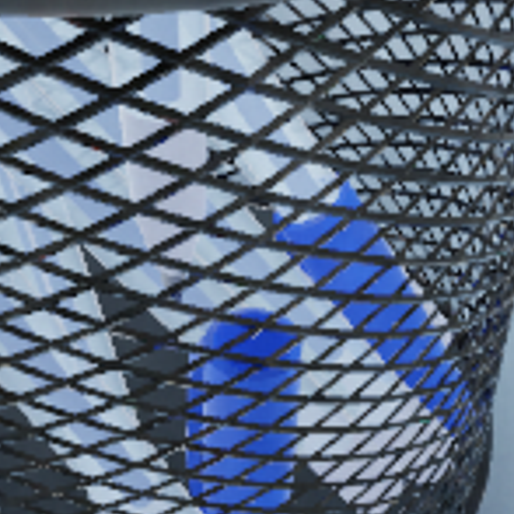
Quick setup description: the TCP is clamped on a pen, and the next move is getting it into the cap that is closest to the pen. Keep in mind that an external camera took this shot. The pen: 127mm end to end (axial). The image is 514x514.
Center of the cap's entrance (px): (253, 341)
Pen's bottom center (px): (175, 308)
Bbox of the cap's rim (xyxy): [213, 312, 293, 371]
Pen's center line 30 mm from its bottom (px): (159, 38)
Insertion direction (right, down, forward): [-0.14, 0.68, 0.72]
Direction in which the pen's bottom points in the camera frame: [-0.13, 0.68, 0.72]
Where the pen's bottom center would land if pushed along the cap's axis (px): (176, 316)
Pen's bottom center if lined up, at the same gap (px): (253, 332)

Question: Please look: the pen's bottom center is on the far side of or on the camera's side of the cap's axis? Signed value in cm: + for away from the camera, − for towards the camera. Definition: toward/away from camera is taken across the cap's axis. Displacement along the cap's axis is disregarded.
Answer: 0.33

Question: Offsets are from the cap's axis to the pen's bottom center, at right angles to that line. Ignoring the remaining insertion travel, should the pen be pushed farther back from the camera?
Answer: No.
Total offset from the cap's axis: 0.79 cm
